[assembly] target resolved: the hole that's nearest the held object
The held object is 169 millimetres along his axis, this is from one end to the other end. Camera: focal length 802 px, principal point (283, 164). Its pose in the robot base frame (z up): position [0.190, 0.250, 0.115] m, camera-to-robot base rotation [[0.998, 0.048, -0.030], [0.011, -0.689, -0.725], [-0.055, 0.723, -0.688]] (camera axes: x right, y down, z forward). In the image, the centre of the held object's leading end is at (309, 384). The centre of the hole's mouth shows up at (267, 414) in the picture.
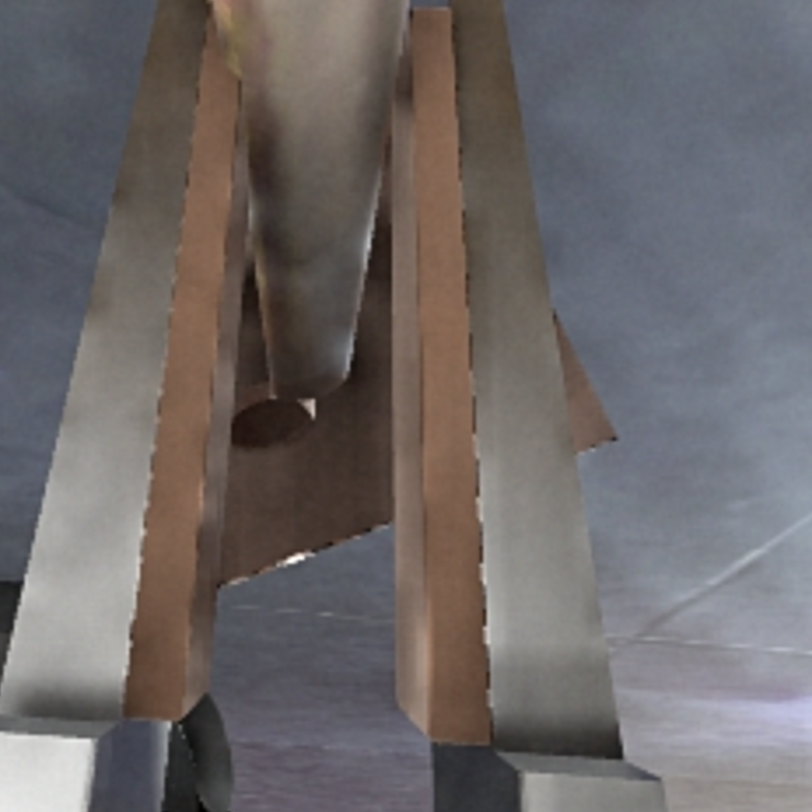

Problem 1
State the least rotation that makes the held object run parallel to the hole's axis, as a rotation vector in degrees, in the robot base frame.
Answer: [11, 0, -1]

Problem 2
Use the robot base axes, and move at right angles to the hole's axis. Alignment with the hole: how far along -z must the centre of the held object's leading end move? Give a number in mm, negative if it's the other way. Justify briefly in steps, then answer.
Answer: Move right ≈ -5.7 mm, along [1.00, 0.00, -0.06]
Move toward the bottom of the picture ≈ 4.0 mm, along [0.06, -0.28, 0.96]
z: -5.7 × -0.06 + 4.0 × 0.96 = 4.2 mm
Answer: -4.2

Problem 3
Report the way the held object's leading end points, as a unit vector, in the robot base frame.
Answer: [0.01, -1.00, -0.08]

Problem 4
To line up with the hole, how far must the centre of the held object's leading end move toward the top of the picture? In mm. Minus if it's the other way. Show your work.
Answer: Leading end at (309, 384), hole at (267, 414)
Gap along the axis ≈ 0.1 mm
Pushed straight in, it lands at (309, 384)
Its miss has a component of 30.2 px toward the top of the picture
Scale that way ≈ 7.52 px/mm
Offset = 30.2 / 7.52 = 4.0 mm
Answer: -4.0

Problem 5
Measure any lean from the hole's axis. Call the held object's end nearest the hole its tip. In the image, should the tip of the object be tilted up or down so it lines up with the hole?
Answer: up

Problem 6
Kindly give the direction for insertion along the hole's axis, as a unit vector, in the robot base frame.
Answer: [-0.01, -0.96, -0.28]

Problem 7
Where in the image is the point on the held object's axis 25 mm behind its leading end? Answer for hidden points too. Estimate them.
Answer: (313, 292)

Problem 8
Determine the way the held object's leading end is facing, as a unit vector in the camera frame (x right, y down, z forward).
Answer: [0.00, 0.63, 0.78]

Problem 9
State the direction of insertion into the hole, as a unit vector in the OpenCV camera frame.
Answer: [-0.01, 0.46, 0.89]

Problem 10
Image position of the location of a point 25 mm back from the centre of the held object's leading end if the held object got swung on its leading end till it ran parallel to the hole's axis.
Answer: (317, 335)

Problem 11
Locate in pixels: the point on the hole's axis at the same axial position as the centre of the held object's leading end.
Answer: (267, 414)

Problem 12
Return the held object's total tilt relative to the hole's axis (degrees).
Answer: 11 degrees

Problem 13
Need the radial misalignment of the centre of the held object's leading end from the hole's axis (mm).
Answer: 7.0 mm
